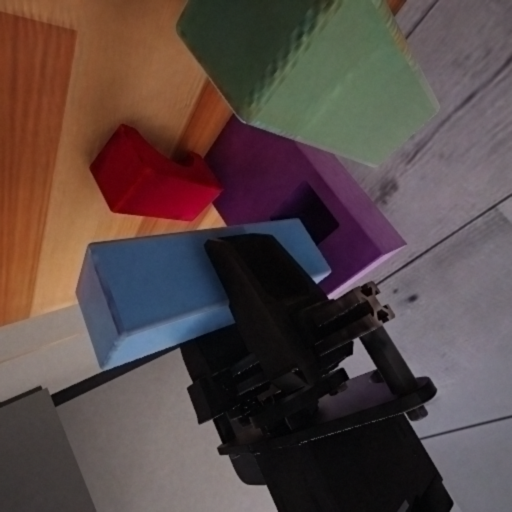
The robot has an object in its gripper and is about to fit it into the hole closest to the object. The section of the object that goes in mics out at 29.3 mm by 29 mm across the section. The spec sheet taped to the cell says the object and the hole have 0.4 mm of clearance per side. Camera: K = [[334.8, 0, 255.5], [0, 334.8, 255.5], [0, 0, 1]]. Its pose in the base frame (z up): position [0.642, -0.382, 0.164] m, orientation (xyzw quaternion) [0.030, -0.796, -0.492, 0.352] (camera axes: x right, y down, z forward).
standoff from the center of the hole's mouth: 19.6 mm
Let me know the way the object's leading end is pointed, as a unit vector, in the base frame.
[-0.99, 0.13, 0.09]
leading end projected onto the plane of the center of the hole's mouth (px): (317, 254)
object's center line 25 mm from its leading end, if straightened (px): (264, 270)
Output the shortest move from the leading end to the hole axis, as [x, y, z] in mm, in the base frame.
[-1.2, -4.2, -18.4]
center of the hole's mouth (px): (302, 220)
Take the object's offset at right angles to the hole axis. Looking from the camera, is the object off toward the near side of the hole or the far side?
Near side
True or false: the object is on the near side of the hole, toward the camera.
True
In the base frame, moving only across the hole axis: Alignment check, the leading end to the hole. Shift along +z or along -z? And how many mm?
18.4 mm -z
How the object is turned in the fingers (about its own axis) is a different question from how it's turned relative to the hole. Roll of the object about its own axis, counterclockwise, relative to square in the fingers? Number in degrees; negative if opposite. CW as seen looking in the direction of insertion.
2
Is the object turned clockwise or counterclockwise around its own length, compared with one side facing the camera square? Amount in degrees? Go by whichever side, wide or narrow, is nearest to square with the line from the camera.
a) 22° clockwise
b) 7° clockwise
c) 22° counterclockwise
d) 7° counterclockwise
c
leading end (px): (296, 260)
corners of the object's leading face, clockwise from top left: (299, 216), (334, 271), (294, 302), (266, 252)
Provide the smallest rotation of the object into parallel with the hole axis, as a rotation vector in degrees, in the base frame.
[-1, -5, -8]
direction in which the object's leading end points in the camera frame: [0.74, -0.15, 0.66]
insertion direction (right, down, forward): [0.62, -0.15, 0.77]
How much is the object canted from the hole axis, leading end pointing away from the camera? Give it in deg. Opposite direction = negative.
-10
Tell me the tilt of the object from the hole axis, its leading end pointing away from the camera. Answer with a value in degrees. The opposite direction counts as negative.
-10
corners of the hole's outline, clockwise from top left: (305, 178), (340, 225), (299, 261), (268, 217)
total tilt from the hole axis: 10°
